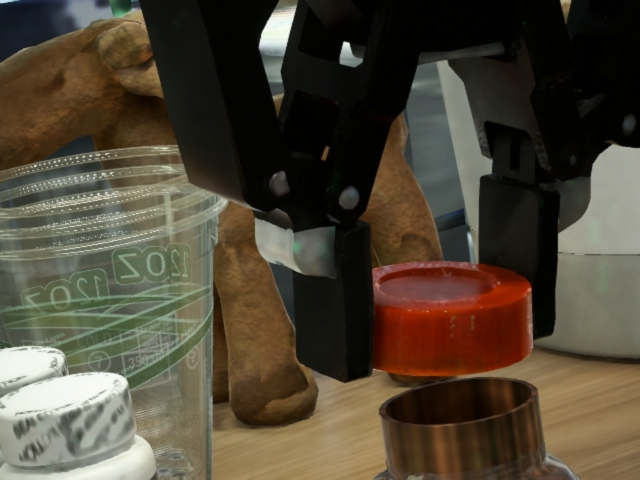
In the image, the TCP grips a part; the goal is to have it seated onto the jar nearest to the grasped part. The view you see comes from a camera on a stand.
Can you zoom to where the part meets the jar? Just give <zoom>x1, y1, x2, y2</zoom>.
<zoom>300, 150, 630, 480</zoom>
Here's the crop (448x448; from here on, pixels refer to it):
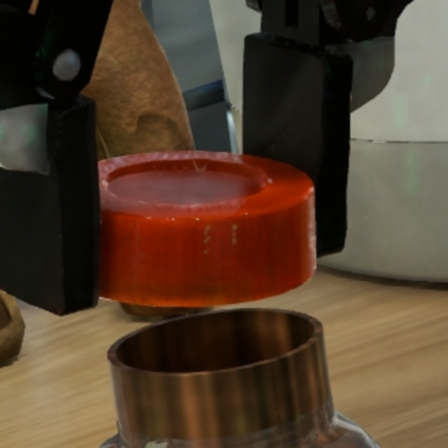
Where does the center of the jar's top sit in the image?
(214, 340)
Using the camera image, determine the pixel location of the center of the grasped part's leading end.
(186, 268)
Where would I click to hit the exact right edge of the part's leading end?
(316, 265)
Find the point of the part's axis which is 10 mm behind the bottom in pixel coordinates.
(185, 211)
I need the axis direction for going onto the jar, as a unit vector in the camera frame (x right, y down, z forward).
[0.14, 0.97, 0.21]
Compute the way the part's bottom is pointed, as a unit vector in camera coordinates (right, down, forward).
[0.02, 0.97, 0.25]
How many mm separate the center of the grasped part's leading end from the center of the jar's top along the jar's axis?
12.1 mm
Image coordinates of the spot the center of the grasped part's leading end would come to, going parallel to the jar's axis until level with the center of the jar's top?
(196, 336)
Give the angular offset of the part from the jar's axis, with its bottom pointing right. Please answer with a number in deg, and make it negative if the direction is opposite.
-7
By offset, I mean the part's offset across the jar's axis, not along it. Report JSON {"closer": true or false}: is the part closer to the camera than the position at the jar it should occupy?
{"closer": false}
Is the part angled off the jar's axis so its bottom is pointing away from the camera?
yes
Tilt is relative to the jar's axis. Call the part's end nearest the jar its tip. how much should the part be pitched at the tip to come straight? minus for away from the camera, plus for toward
+2°
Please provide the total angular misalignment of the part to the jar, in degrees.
7 degrees
